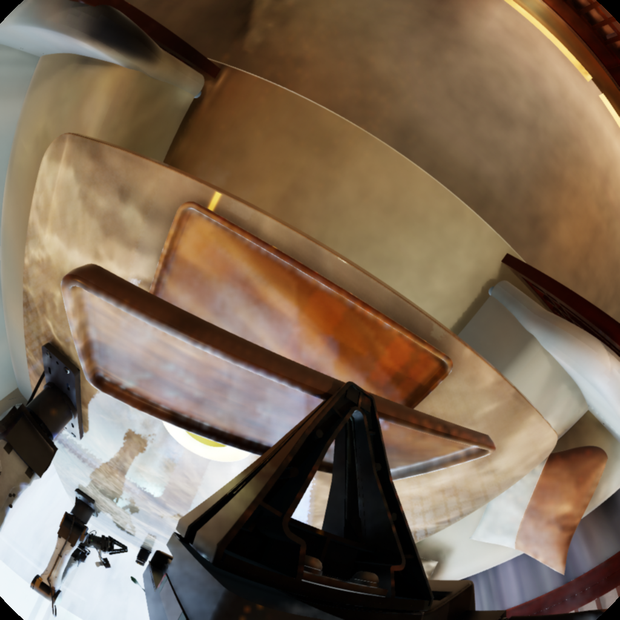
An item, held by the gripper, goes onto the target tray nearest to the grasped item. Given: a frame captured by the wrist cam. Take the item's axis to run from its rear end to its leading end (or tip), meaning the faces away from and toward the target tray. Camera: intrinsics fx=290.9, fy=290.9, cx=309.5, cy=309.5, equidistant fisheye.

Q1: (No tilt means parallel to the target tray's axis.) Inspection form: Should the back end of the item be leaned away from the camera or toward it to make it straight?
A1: The back end should be leaned 22° toward the camera.
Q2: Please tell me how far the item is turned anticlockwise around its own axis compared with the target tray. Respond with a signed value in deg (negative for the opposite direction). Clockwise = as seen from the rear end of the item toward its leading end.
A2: -3
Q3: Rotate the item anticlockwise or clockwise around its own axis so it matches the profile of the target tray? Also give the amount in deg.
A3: 3 degrees anticlockwise
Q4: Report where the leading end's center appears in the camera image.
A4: (297, 420)
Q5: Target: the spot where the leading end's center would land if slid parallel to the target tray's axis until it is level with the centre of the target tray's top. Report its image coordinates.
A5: (311, 350)
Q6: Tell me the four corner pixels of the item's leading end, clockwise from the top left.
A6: (84, 253), (492, 434), (383, 469), (99, 369)
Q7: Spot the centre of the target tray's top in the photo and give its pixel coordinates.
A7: (292, 344)
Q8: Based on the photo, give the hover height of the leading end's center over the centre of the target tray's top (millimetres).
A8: 73.9
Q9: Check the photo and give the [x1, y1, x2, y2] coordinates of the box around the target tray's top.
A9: [141, 195, 459, 445]
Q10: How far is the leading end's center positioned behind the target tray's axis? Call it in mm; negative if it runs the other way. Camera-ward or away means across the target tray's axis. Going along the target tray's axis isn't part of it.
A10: 1.2
